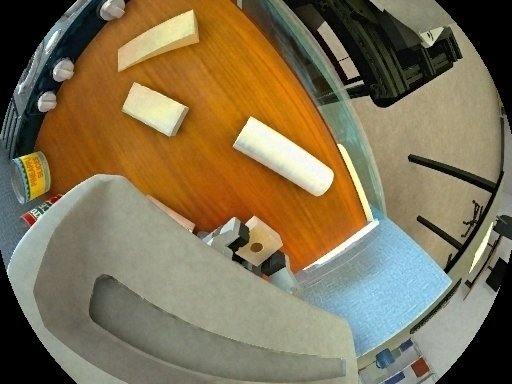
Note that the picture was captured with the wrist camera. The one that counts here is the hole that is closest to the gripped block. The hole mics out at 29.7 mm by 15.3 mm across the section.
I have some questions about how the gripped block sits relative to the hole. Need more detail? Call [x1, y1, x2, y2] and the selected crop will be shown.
[190, 190, 290, 290]
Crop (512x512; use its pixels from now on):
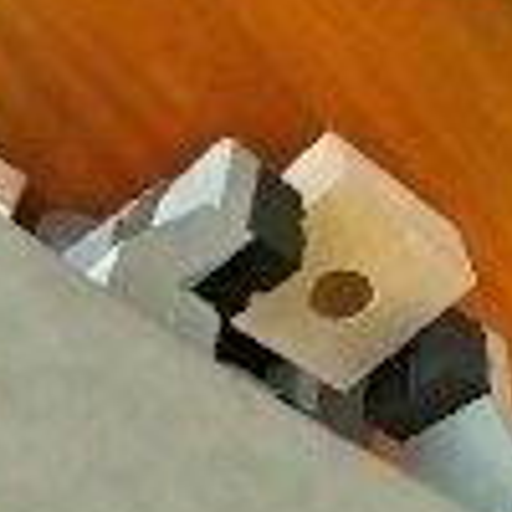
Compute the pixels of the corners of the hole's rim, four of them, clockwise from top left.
[199, 251], [330, 339], [313, 413], [172, 324]
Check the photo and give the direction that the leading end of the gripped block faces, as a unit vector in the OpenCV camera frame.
[-0.68, 0.70, 0.20]
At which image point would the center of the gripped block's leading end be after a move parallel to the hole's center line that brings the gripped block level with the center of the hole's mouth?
[247, 336]
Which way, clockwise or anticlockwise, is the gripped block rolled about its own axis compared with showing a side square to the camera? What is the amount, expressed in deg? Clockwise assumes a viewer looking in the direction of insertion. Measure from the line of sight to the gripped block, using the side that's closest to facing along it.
anticlockwise, 29.9°
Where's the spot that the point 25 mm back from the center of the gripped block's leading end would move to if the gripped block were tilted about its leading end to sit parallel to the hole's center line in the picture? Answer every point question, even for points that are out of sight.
[383, 267]
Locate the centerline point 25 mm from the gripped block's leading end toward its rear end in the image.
[383, 224]
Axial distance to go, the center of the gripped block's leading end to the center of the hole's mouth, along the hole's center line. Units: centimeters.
0.69 cm
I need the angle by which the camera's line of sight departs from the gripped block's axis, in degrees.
62.3°
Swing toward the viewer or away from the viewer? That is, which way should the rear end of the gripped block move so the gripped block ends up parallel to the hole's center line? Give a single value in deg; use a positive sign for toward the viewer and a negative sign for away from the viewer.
17.2
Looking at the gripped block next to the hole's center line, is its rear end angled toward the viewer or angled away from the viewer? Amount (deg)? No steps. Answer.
away, 17.2°
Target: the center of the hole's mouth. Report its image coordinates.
[256, 333]
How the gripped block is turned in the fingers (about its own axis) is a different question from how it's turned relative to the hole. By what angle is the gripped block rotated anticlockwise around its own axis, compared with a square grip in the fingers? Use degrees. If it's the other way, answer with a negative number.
1.3
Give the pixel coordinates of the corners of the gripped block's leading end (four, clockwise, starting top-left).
[203, 249], [335, 337], [343, 395], [200, 306]
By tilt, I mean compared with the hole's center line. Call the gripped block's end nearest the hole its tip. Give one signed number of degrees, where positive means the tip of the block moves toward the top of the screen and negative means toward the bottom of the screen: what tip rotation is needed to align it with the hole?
13.2
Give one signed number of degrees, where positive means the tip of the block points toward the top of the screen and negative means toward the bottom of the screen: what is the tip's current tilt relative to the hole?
-13.2
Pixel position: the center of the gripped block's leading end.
[273, 323]
